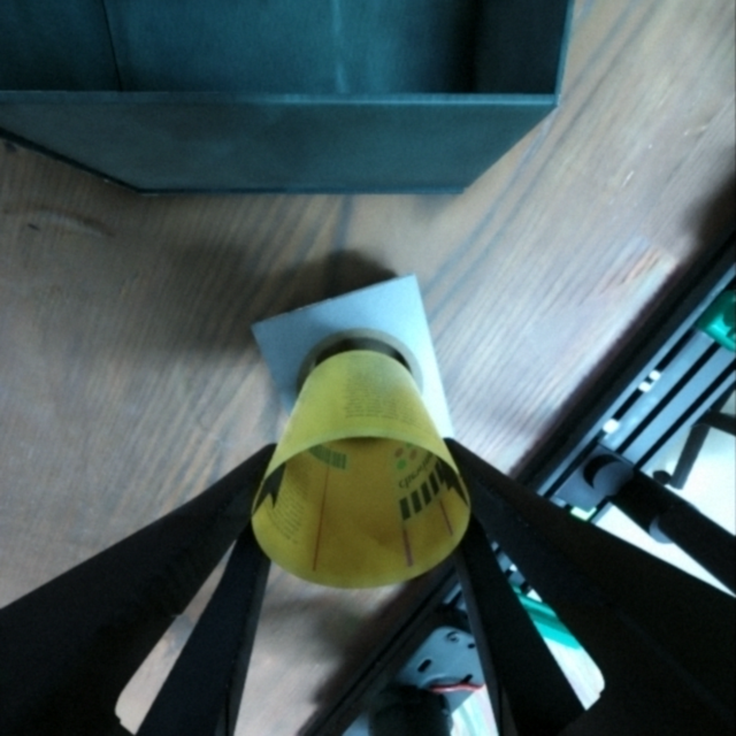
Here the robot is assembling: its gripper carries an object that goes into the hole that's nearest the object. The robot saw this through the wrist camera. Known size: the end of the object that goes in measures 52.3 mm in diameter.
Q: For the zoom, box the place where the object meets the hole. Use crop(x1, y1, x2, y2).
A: crop(180, 210, 530, 560)
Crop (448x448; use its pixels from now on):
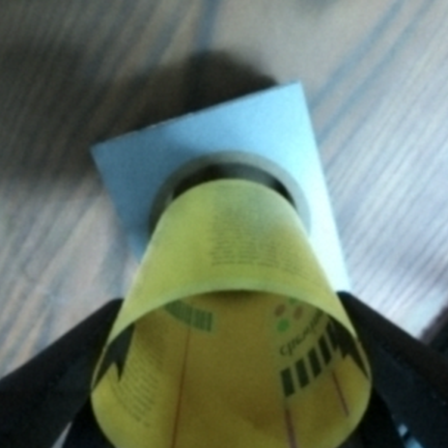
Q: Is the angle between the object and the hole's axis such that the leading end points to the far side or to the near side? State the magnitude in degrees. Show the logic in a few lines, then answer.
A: Leading end at x=229, y=241
50 mm back along its center line: x=231, y=348
If it were straight, that would be at x=229, y=328
The difference has a component of 20.7 px to the far side
At about 3.81 px/mm, that's 20.7 / 3.81 = 5.4 mm
Its tail end leans asin(5.4 / 50) = 6° that way, so its leading end points to the near side
Answer: 6 degrees to the near side
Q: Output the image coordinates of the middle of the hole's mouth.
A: x=230, y=229
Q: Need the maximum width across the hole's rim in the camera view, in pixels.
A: 139
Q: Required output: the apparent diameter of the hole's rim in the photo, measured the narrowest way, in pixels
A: 127
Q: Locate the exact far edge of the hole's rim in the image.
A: x=230, y=291
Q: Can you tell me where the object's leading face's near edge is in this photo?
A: x=229, y=177
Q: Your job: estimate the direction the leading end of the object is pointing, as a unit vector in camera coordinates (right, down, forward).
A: [-0.04, -0.38, 0.92]
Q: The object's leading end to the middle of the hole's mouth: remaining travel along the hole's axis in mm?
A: 10.6 mm
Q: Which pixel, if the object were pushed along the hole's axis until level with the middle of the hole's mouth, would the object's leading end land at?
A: x=229, y=230
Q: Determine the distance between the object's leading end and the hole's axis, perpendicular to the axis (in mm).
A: 0.6
